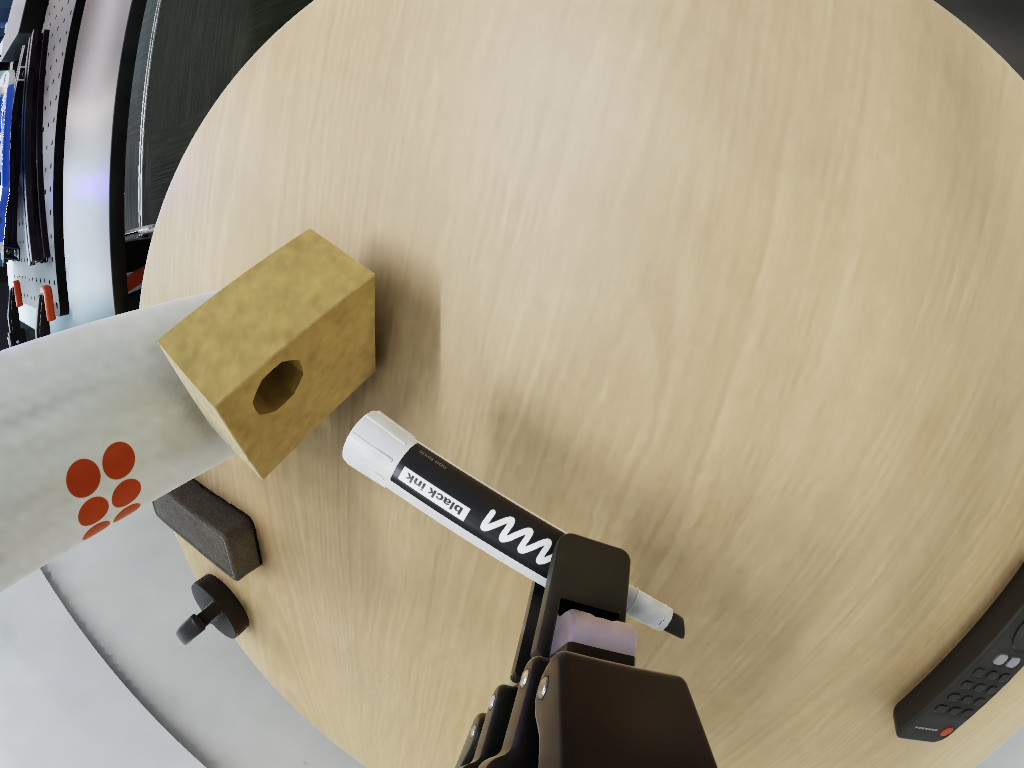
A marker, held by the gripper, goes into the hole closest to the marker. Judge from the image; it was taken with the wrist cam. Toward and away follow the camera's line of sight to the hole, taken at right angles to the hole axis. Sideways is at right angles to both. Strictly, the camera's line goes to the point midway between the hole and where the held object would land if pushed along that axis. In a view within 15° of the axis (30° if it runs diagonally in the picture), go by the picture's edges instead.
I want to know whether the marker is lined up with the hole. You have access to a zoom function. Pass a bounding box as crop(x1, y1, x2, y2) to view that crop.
crop(200, 250, 560, 610)
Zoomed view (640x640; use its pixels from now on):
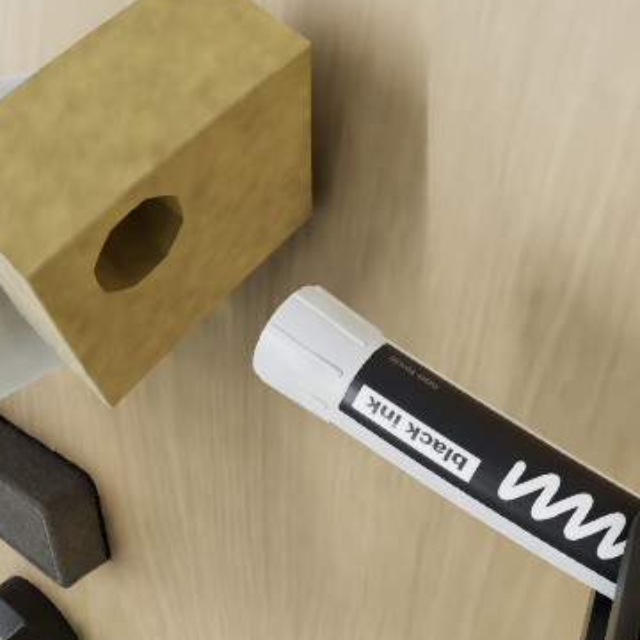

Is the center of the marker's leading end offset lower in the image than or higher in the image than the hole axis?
higher

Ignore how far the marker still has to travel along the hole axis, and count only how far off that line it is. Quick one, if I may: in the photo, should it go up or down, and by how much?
Down, 6 mm

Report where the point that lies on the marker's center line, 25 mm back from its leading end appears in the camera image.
[399, 407]

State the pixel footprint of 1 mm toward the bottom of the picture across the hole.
5.1

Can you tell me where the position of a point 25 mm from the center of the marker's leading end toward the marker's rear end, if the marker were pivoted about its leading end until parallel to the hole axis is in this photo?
[393, 417]

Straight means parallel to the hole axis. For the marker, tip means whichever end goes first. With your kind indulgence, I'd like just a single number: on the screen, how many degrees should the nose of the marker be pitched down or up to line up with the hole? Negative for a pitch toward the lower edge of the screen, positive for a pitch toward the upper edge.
+5°

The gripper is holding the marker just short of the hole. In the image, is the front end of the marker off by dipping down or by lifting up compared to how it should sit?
down

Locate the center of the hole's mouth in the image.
[139, 244]

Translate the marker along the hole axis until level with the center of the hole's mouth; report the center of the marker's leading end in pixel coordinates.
[155, 216]

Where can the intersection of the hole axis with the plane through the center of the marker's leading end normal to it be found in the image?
[268, 359]

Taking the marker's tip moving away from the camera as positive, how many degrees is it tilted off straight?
3°

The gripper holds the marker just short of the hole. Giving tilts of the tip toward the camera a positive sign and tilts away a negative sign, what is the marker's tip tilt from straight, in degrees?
-3°

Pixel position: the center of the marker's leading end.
[286, 330]
